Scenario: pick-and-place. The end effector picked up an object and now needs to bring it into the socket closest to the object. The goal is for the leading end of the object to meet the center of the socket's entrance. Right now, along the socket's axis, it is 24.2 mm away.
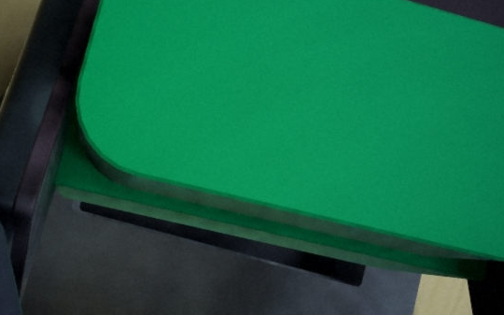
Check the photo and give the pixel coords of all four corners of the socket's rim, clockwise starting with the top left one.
[116, 61], [394, 142], [360, 287], [70, 210]
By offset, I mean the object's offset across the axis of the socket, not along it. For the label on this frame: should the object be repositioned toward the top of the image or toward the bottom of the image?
Bottom
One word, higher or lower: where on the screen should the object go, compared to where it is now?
lower
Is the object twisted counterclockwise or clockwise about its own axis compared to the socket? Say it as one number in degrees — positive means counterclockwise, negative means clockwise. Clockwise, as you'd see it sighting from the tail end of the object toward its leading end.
+2
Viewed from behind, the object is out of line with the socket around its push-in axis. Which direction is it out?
Counterclockwise
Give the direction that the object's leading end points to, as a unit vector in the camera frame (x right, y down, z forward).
[-0.22, 0.18, 0.96]
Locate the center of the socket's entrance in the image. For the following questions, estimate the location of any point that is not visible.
[239, 175]
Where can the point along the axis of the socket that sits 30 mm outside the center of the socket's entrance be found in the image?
[262, 169]
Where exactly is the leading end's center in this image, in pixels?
[248, 152]
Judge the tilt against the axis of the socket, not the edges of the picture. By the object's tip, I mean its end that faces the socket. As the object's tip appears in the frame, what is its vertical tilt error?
Tip tilted down
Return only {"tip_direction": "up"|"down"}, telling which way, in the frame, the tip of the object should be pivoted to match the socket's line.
{"tip_direction": "up"}
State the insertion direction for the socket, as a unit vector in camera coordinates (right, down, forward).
[-0.17, 0.14, 0.97]
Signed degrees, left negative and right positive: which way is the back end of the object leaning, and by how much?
+3°
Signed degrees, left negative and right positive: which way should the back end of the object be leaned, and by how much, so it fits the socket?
-3°
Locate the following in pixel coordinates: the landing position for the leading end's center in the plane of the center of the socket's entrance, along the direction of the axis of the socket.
[231, 159]
